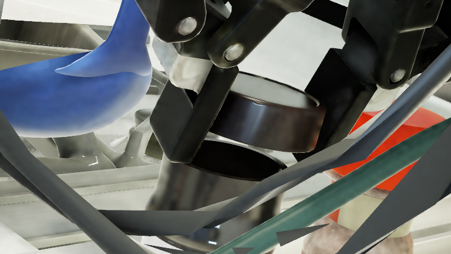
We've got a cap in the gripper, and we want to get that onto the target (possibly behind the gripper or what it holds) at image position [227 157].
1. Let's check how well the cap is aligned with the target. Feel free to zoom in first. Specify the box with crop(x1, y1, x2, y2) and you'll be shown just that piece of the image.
crop(70, 10, 310, 250)
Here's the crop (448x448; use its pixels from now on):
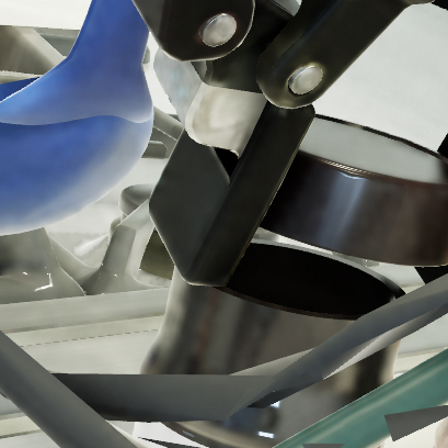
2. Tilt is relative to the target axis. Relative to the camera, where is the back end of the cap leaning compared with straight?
Away from the camera
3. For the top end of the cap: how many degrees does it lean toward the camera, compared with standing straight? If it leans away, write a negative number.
-2.4°
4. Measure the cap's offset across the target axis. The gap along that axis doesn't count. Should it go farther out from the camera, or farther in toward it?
Farther in toward the camera, 5.1 mm.
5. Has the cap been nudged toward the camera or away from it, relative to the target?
Away from it
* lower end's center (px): (329, 220)
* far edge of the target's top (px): (301, 244)
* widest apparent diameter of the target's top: 238 px
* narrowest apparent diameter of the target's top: 68 px
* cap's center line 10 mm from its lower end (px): (345, 165)
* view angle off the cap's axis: 77.8°
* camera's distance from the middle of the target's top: 33.7 cm
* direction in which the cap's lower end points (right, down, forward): [-0.26, 0.94, 0.22]
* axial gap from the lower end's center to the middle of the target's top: 9.4 mm
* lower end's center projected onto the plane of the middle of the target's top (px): (318, 272)
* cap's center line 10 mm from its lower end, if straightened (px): (341, 164)
